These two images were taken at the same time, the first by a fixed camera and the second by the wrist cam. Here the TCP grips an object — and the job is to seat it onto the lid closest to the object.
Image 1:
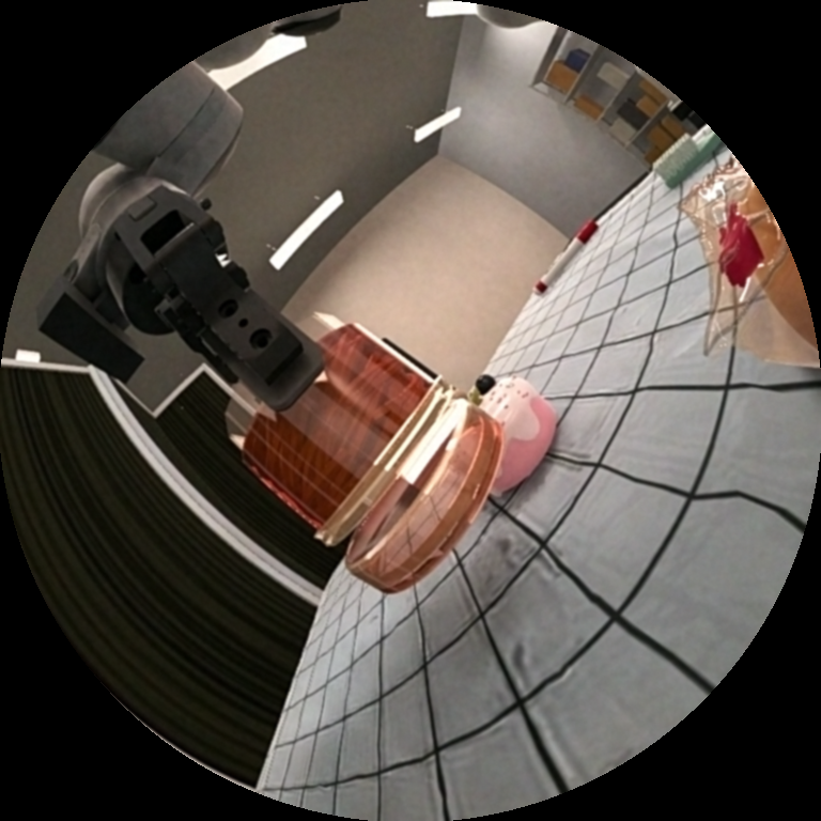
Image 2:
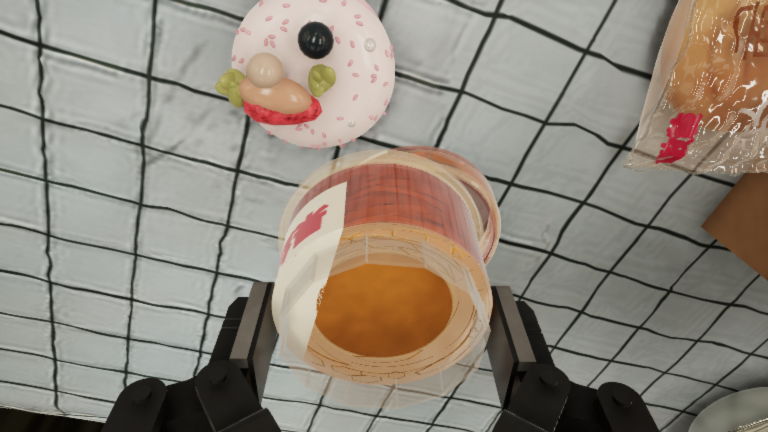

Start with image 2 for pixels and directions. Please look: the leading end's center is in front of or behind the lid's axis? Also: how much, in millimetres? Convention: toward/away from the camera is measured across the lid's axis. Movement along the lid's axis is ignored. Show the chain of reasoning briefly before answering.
Image 2: leading end at (381, 237), lid at (415, 239)
Image 1: leading end at (389, 466), lid at (400, 480)
Let g be the gap along the axis, d the offset away from image 2's camera, and s the offset to the right in image 2
s ≈ -14.8 mm
In image 2 it looks -2.2 mm out along the axis: 0.62 g + 0.78 d + 0.04 s = -2.2
In image 1 it looks 6.9 mm out along the axis: 0.99 g - 0.03 d - 0.16 s = 6.9
Solving: g = 4.4 mm, d = -5.6 mm
Final answer: 5.6 mm in front

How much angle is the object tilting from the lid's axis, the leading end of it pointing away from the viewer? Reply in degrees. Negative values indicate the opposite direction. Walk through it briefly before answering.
Leading end at (381, 237)
50 mm back along its center line: (383, 323)
If it were straight, that would be at (383, 328)
The difference has a component of 4.7 px toward the viewer
At about 2.02 px/mm, that's 4.7 / 2.02 = 2.3 mm
Its back end leans asin(2.3 / 50) = 3° that way, so its leading end points away from the viewer
Final answer: 3
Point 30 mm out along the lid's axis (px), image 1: (332, 431)
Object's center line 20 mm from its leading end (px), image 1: (351, 436)
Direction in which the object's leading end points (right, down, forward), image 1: [0.78, 0.62, 0.03]
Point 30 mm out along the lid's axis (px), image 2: (421, 287)
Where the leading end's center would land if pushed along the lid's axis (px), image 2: (381, 231)
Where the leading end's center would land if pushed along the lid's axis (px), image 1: (398, 472)

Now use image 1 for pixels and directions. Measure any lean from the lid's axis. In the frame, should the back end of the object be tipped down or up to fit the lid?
down

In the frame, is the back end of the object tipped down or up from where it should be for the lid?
up
